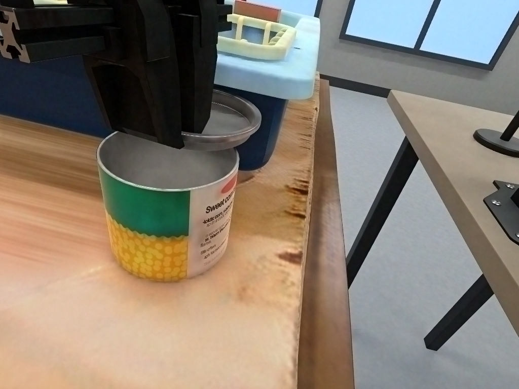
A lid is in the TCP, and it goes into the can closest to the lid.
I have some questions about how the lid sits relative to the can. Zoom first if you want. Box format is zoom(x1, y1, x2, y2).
zoom(50, 10, 310, 270)
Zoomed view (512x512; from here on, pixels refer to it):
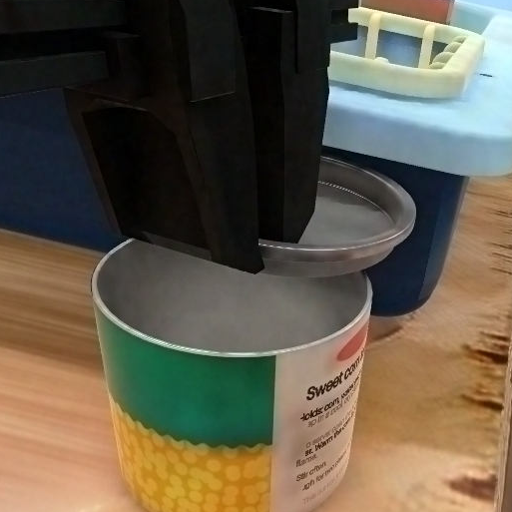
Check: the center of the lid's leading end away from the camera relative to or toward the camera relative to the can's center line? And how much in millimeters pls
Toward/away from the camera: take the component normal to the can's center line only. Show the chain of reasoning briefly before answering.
Lower end at [289, 223], can at [240, 276]
Gap along the axis ≈ 4.6 mm
Pushed straight in, it lands at [288, 240]
Its miss has a component of 39.6 px away from the camera
Scale that way ≈ 1.93 px/mm
Offset = 39.6 / 1.93 = 20.5 mm
=> away, 20.5 mm
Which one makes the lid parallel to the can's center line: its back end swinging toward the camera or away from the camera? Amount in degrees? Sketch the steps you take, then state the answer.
If it were straight, the lid would be seen about 66° from end-on
It's seen about 65° from end-on
Its back end leans 66 - 65 = 1° toward the camera, so its lower end points away from the camera
=> away, 1°
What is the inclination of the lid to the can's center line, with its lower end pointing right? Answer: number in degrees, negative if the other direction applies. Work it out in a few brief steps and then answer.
Lower end at [289, 223]
10 mm back along its center line: [291, 185]
If it were straight, that would be at [291, 185]
The difference has a component of 0.3 px right
At about 4.23 px/mm, that's 0.3 / 4.23 = 0.1 mm
Its back end leans asin(0.1 / 10) = 1° that way, so its lower end points left
=> -1
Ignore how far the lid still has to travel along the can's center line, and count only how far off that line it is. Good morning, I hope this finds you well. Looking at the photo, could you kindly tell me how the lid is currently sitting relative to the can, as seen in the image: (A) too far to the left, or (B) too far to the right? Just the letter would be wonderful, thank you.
B
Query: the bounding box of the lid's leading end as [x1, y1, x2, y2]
[173, 181, 395, 278]
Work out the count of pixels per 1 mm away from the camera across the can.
2.2
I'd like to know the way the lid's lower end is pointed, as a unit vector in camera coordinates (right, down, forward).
[-0.17, 0.79, 0.59]
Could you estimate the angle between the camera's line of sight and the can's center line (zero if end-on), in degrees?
61°
